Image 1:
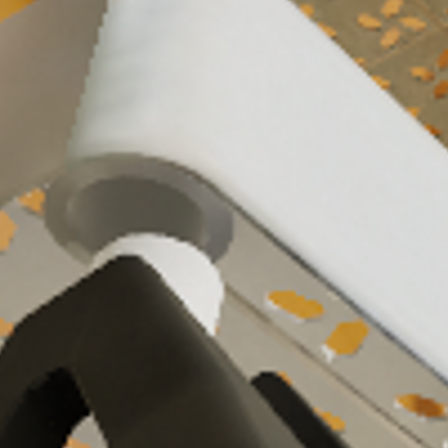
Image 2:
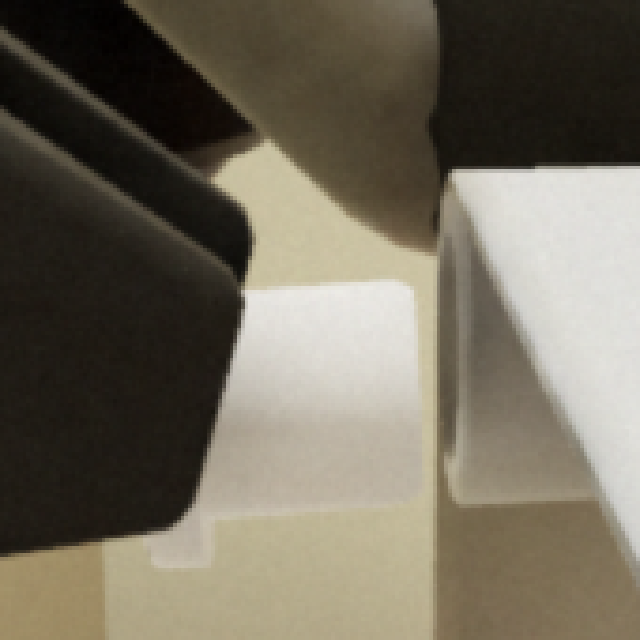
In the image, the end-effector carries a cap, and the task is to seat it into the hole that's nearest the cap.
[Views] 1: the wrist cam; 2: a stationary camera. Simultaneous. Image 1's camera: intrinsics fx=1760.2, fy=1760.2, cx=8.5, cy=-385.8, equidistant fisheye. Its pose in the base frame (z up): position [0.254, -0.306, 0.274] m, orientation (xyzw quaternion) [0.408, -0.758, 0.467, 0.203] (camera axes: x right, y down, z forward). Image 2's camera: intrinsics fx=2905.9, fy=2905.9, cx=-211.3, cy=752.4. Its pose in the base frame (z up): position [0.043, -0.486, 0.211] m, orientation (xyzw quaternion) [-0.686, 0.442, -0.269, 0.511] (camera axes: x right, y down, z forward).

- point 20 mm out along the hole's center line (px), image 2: (112, 365)
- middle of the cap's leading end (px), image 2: (418, 391)
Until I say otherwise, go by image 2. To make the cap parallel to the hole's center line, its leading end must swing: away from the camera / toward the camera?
away
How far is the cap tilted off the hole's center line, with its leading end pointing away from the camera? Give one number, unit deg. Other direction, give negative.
-3
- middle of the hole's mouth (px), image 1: (136, 224)
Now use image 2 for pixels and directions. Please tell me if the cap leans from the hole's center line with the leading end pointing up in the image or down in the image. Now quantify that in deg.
1 deg up
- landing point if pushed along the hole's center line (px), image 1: (161, 257)
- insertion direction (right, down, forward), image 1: [0.21, -0.49, 0.85]
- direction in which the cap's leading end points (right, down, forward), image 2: [0.98, -0.05, -0.21]
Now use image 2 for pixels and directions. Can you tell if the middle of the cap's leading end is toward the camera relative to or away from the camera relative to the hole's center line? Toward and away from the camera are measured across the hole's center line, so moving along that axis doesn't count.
toward
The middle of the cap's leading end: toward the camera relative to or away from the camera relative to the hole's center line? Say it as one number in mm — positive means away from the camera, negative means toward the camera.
-5
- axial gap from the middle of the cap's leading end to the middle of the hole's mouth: 2 mm
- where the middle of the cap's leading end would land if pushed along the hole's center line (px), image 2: (457, 389)
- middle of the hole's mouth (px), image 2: (450, 348)
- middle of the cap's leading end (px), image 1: (158, 274)
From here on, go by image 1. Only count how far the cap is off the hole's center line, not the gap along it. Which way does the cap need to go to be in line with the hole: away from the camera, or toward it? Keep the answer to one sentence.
It needs to go toward the camera.
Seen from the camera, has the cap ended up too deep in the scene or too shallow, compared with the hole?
Too deep
